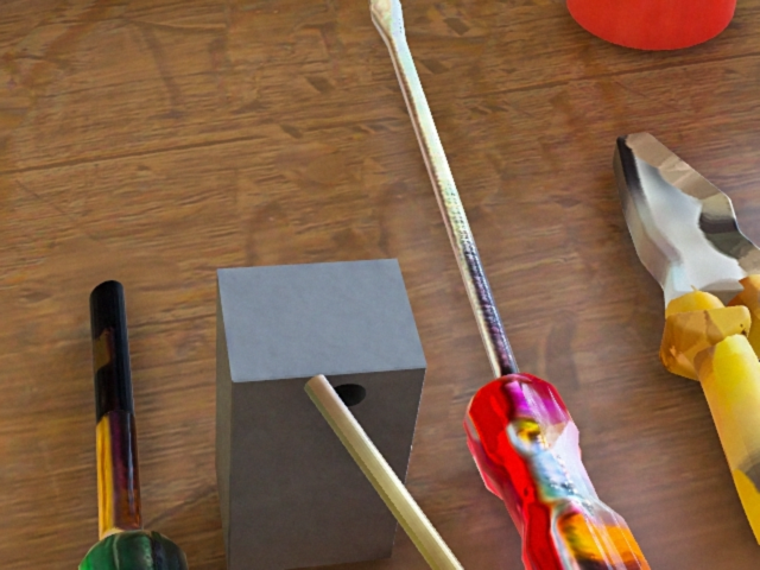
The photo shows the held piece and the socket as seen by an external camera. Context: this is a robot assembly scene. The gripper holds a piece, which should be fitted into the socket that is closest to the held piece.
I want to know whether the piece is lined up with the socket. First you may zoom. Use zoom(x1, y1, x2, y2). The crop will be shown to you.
zoom(200, 280, 420, 500)
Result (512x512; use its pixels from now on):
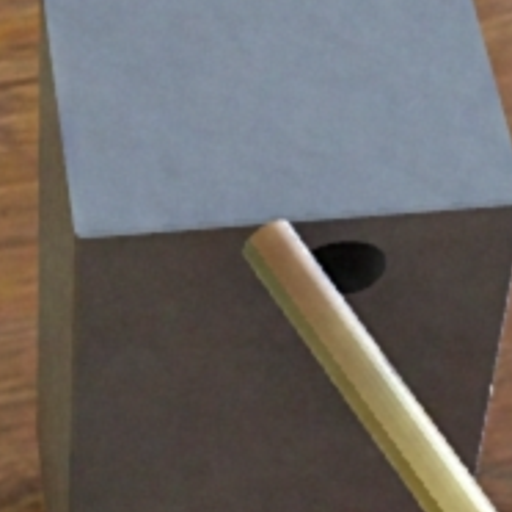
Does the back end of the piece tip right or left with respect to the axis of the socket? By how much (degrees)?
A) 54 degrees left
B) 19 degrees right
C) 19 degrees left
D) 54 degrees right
B
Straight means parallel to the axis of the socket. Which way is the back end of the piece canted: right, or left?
It's canted right.
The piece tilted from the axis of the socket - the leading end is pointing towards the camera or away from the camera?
Towards
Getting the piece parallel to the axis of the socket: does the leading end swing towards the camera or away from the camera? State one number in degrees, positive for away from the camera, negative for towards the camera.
12
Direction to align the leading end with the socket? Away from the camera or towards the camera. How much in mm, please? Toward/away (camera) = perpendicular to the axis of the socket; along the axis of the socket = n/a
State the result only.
Away, 10.2 mm
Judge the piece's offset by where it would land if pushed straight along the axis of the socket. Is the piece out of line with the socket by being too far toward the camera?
Yes
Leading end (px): (264, 235)
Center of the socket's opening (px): (341, 268)
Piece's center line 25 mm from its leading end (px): (419, 478)
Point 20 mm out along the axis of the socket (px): (382, 458)
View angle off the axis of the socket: 51 degrees
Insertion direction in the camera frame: [-0.18, -0.70, 0.69]
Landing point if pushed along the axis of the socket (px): (258, 207)
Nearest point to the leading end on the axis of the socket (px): (347, 296)
